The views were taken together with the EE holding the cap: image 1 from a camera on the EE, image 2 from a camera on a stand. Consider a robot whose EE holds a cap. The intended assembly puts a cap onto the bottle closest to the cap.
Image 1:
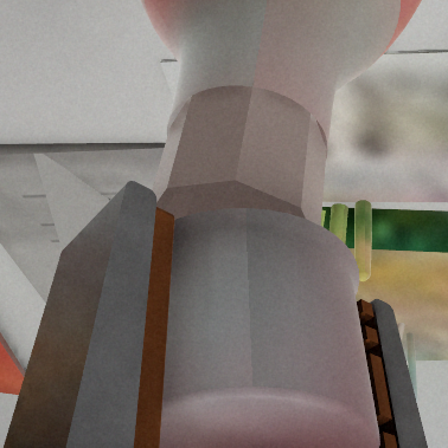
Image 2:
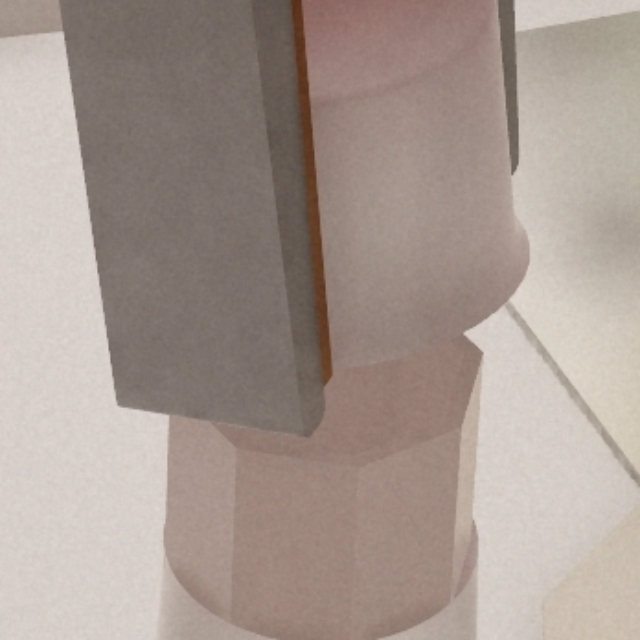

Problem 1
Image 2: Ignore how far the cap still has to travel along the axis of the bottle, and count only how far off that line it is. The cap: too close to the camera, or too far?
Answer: Too far
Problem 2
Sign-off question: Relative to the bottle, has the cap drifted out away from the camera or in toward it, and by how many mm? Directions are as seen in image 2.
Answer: Out away from the camera, 2.2 mm
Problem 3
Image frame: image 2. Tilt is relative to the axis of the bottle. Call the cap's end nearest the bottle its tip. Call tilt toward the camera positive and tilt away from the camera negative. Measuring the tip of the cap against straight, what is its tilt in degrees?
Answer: +8°
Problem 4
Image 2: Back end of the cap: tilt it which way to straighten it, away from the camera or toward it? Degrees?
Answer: Toward the camera, 8°
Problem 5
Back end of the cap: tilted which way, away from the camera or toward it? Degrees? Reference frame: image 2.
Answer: Away from the camera, 8°
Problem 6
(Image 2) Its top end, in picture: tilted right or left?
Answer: left
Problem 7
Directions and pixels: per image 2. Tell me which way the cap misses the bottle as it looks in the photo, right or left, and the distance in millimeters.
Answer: Left, 0.7 millimeters
